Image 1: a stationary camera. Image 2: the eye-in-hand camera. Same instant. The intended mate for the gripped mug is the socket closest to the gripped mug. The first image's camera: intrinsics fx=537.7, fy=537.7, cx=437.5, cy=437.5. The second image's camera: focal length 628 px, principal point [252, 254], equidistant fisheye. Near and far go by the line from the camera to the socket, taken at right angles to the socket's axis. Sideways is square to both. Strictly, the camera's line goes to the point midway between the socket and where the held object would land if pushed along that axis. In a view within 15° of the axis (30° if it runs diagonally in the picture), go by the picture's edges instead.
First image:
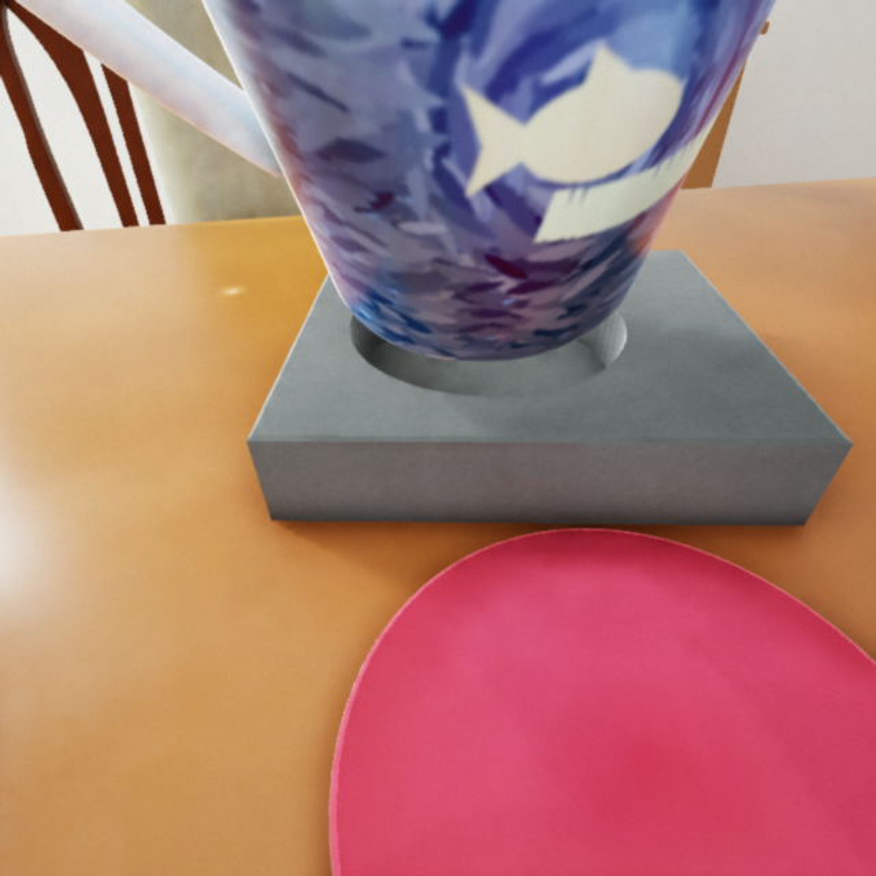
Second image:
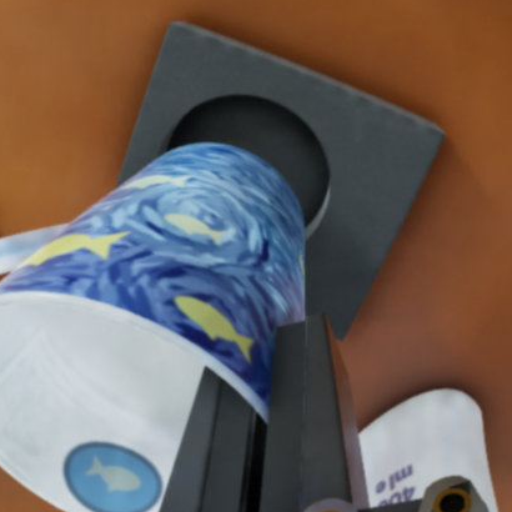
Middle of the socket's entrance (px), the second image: [240, 182]
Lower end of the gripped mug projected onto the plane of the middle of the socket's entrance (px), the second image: [227, 203]
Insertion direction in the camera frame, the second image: [0.12, -0.38, 0.92]
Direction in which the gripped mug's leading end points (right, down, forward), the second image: [0.23, -0.57, 0.79]
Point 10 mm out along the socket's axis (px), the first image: [487, 282]
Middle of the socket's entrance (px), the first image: [485, 319]
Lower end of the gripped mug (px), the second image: [219, 218]
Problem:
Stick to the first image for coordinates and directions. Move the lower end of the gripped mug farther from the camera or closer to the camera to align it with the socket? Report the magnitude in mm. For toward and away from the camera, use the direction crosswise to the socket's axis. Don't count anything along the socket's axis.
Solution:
10.2 mm farther
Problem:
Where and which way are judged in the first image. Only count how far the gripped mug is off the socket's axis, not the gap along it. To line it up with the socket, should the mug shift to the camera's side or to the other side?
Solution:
the other side
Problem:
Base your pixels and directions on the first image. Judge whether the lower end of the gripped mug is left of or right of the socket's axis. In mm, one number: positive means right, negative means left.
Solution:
-1.5
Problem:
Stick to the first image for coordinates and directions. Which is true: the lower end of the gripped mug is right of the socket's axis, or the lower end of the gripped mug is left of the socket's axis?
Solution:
Left
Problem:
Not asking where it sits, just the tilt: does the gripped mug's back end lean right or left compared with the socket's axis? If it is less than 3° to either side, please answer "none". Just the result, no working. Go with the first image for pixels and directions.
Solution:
none
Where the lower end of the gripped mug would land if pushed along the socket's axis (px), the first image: [479, 338]
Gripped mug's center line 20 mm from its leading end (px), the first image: [482, 175]
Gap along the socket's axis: 18.7 mm
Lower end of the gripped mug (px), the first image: [481, 263]
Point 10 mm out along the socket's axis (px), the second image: [237, 189]
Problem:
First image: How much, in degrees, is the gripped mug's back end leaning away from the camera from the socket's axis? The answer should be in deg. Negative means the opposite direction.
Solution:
-14.5
